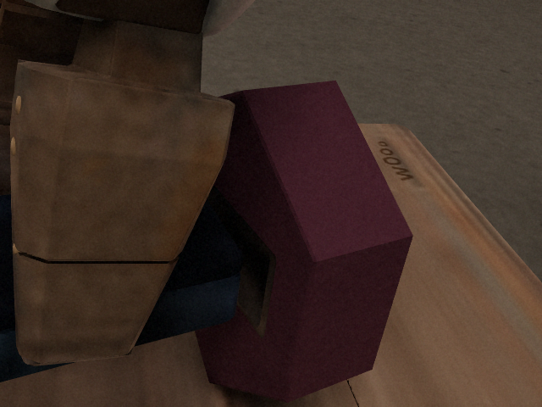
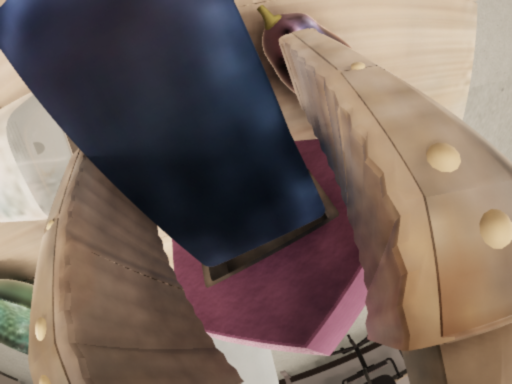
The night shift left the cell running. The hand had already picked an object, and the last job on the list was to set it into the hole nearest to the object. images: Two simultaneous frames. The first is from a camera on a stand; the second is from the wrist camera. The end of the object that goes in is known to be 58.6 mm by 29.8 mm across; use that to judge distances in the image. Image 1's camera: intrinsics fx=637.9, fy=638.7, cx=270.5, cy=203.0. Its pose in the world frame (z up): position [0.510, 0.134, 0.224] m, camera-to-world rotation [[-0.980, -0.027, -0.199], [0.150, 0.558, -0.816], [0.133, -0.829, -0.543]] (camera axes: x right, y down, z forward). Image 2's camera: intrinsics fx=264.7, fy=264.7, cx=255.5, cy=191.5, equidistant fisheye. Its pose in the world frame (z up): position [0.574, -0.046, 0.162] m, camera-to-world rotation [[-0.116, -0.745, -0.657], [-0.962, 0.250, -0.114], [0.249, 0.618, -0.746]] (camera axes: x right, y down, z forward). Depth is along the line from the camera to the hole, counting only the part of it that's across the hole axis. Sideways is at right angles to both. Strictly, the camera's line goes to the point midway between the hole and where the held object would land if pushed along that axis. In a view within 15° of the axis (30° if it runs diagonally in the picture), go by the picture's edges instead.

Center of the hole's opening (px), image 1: [224, 243]
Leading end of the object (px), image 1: [212, 239]
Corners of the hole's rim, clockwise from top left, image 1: [192, 165], [270, 256], [258, 329], [187, 233]
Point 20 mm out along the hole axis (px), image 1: [175, 254]
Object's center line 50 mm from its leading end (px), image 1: [76, 264]
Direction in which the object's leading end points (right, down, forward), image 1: [0.89, -0.15, 0.43]
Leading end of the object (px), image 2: [259, 221]
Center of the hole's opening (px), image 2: [258, 225]
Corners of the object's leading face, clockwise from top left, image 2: [205, 223], [302, 175], [326, 216], [210, 269]
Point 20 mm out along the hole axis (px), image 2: [237, 201]
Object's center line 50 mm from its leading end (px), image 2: [202, 138]
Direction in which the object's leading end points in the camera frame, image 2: [0.40, 0.64, 0.65]
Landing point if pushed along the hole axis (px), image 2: [263, 225]
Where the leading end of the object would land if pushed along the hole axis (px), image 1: [222, 237]

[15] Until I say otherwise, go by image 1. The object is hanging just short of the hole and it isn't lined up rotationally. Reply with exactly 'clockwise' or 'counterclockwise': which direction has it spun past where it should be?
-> clockwise

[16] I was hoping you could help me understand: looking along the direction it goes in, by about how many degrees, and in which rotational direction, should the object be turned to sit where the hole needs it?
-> 2.3° counterclockwise

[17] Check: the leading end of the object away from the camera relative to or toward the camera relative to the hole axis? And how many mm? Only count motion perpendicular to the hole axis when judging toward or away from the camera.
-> Away, 0.5 mm

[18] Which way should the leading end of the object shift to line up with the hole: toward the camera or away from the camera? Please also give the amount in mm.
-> Toward, 0.5 mm

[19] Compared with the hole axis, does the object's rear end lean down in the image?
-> No

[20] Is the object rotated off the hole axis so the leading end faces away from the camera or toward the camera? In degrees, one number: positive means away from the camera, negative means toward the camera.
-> -3.6
